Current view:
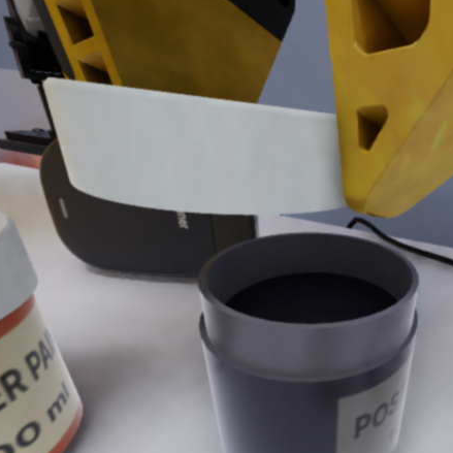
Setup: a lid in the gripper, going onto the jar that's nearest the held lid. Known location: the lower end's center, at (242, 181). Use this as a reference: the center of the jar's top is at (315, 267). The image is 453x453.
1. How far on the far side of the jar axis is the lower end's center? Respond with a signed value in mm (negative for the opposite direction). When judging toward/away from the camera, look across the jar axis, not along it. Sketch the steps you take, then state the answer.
Lower end at (242, 181), jar at (315, 267)
Gap along the axis ≈ 17.7 mm
Pushed straight on, it lands at (249, 257)
Its miss has a component of 11.7 px to the far side
Scale that way ≈ 1.76 px/mm
Offset = 11.7 / 1.76 = 6.6 mm
Final answer: +6.6
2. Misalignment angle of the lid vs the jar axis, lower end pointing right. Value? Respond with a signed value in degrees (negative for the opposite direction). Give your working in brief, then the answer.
Lower end at (242, 181)
10 mm back along its center line: (239, 130)
If it were straight, that would be at (237, 130)
The difference has a component of 1.4 px right
At about 5.42 px/mm, that's 1.4 / 5.42 = 0.3 mm
Its rear end leans asin(0.3 / 10) = 2° that way, so its lower end points left
Final answer: -2
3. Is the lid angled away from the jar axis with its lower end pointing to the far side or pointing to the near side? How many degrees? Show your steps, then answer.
If it were straight, the lid would be seen about 78° from end-on
It's seen about 79° from end-on
Its rear end leans 79 - 78 = 1° to the far side, so its lower end points to the near side
Final answer: near side, 1 degree
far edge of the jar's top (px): (306, 232)
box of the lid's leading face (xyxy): [71, 161, 369, 217]
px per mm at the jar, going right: 4.4
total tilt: 2 degrees
